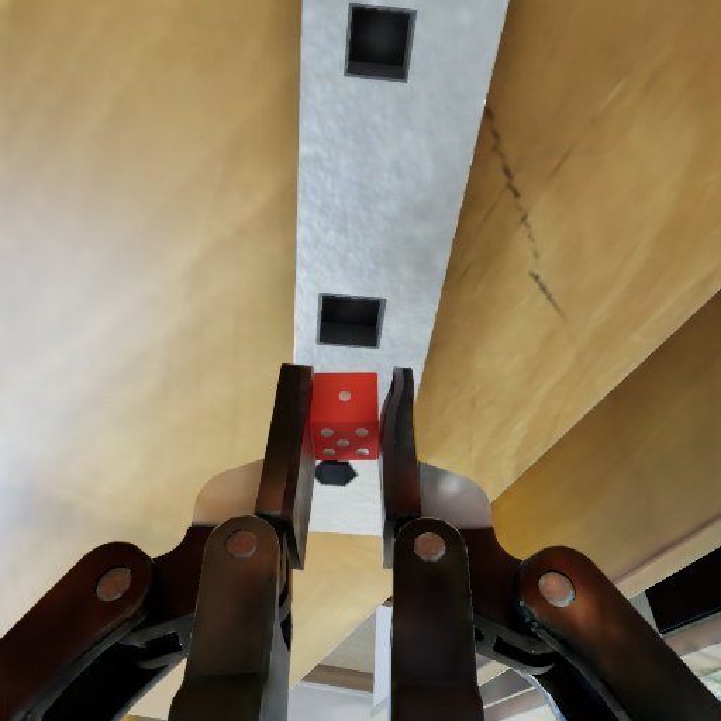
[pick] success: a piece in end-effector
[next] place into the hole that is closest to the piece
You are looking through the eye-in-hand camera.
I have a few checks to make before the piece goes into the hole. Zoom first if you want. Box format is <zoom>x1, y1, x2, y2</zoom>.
<zoom>220, 260, 440, 480</zoom>
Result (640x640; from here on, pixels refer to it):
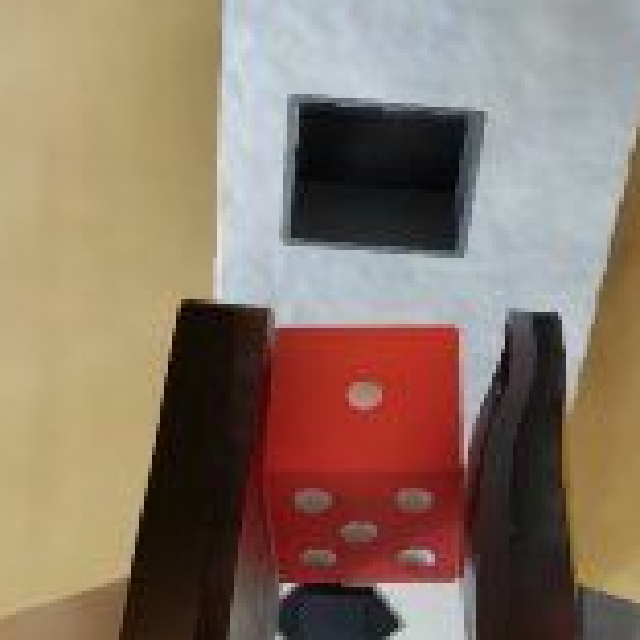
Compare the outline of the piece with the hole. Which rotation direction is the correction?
Clockwise
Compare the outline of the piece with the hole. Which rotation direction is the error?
Counterclockwise
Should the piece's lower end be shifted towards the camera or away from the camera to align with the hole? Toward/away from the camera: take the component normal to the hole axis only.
Towards
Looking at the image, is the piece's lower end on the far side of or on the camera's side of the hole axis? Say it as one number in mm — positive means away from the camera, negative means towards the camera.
+3
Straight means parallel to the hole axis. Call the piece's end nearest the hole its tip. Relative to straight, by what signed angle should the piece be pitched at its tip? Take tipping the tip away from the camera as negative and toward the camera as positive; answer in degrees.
-4.1°
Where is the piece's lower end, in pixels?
[370, 383]
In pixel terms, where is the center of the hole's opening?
[380, 179]
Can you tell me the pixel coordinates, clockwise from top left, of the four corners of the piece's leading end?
[273, 323], [460, 321], [459, 438], [286, 439]
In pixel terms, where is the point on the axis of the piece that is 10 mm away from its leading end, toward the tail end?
[367, 485]
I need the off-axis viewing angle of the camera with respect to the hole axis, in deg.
38.5°
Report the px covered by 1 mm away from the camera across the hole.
9.0
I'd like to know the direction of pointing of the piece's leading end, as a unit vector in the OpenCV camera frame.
[0.01, -0.72, 0.69]
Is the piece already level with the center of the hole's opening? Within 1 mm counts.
No
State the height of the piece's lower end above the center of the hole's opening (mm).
22 mm
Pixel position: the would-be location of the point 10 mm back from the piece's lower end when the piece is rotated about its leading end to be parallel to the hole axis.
[365, 479]
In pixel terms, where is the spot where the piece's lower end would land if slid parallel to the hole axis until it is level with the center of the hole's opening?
[378, 207]
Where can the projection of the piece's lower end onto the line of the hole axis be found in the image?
[371, 355]
